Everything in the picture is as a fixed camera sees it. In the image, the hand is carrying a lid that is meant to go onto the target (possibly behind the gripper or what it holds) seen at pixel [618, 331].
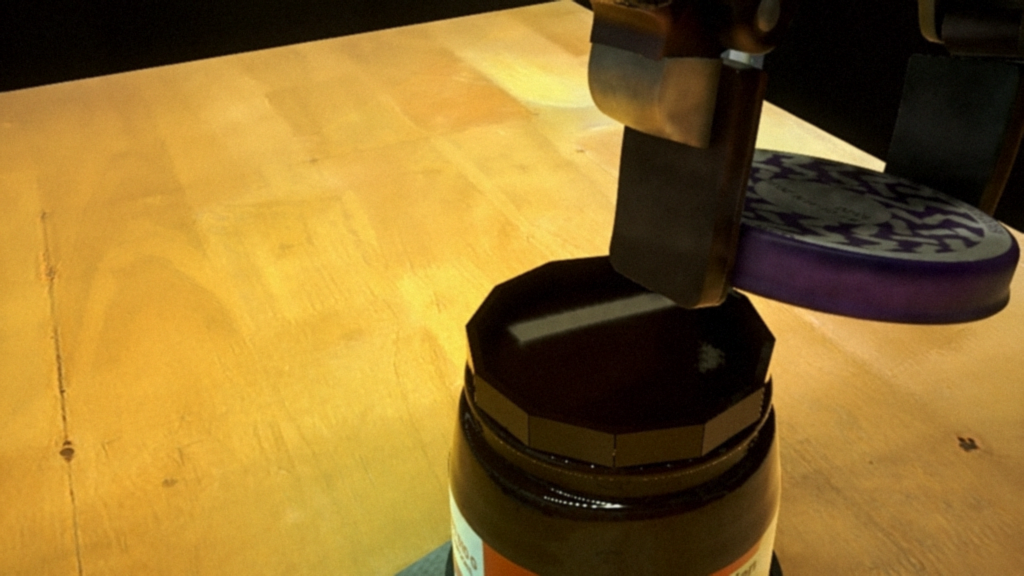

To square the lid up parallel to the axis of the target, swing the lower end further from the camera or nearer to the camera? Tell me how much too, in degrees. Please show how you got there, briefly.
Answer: If it were straight, the lid would be seen about 61° from end-on
It's seen about 74° from end-on
Its rear end leans 74 - 61 = 13° further from the camera, so its lower end points nearer to the camera
Answer: further, 13°

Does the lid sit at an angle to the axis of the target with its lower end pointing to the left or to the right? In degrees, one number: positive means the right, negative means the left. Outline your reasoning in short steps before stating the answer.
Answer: Lower end at (809, 246)
10 mm back along its center line: (823, 193)
If it were straight, that would be at (817, 197)
The difference has a component of 7.2 px to the right
At about 5.9 px/mm, that's 7.2 / 5.9 = 1.2 mm
Its rear end leans asin(1.2 / 10) = 7° that way, so its lower end points to the left
Answer: -7

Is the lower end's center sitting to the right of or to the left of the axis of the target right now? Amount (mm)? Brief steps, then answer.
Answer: Lower end at (809, 246), target at (618, 331)
Gap along the axis ≈ 20.5 mm
Pushed straight on, it lands at (794, 338)
Its miss has a component of 175.3 px to the right
Scale that way ≈ 5.24 px/mm
Offset = 175.3 / 5.24 = 33.5 mm
Answer: right, 33.5 mm
